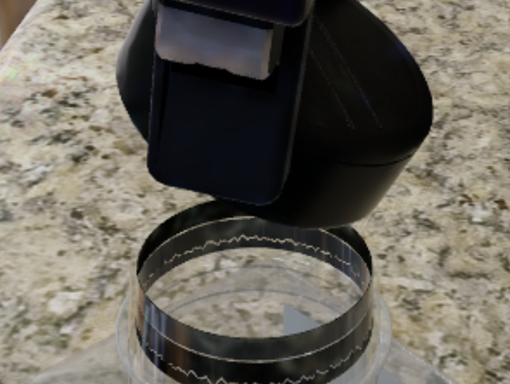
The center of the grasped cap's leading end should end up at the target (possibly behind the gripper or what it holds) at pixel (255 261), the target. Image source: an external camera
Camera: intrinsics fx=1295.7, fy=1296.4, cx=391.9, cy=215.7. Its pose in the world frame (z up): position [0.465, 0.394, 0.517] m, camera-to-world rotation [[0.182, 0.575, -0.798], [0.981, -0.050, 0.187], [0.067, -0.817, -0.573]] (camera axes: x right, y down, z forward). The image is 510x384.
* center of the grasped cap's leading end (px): (254, 121)
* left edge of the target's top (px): (128, 261)
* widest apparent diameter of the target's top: 250 px
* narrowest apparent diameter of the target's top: 151 px
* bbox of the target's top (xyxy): [129, 191, 379, 343]
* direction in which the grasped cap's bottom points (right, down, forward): [-0.50, 0.68, 0.54]
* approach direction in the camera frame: [-0.07, 0.82, 0.57]
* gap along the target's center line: 31 mm
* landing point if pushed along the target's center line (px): (253, 254)
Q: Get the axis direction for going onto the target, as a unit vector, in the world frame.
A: [0.00, 0.00, -1.00]
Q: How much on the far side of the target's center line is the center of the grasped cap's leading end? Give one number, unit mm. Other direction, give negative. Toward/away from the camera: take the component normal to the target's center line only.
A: +2
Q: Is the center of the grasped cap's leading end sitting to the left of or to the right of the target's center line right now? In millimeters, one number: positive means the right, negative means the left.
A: 0
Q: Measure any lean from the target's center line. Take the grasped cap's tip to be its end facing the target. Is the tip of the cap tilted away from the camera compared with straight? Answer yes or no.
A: yes
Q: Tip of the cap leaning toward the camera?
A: No
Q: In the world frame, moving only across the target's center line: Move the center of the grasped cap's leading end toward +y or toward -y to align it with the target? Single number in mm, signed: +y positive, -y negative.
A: 0
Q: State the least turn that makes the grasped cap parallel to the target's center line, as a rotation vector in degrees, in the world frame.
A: [25, -8, 0]
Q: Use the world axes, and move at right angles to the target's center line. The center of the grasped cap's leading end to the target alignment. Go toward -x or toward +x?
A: +x
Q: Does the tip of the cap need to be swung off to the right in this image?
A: Yes.
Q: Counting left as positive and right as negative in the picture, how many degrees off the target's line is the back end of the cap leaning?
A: -26°
